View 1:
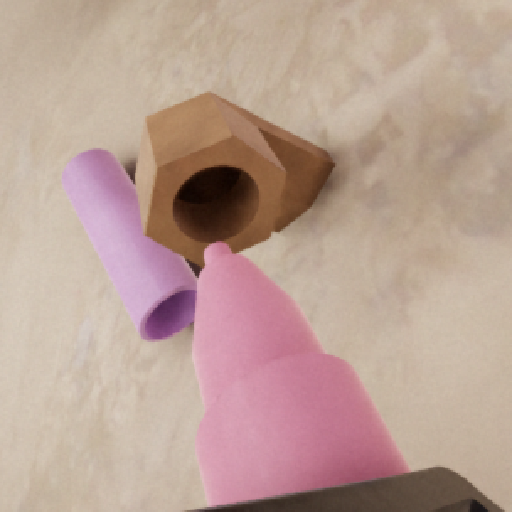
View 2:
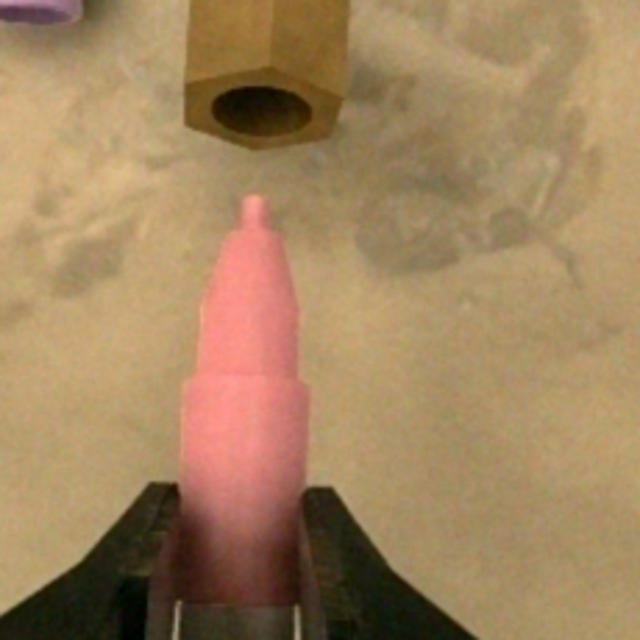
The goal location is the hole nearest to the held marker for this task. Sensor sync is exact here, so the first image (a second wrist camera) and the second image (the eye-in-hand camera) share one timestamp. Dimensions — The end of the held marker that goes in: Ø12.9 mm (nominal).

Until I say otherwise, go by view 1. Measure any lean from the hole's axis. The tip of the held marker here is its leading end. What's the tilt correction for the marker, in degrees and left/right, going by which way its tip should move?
2° right
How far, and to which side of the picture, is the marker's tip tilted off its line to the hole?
2° to the left
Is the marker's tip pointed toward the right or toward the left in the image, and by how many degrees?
Toward the left, 2°
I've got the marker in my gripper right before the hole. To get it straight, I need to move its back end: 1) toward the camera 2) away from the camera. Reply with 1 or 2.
1
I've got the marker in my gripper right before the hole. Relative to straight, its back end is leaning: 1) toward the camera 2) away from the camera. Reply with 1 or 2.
2
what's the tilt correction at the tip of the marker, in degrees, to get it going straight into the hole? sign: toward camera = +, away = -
-2°
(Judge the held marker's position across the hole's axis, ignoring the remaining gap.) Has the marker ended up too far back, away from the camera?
No
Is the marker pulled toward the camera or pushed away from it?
pulled
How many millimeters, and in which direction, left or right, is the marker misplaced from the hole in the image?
2.9 mm, left
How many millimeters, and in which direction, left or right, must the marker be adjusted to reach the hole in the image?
2.9 mm, right
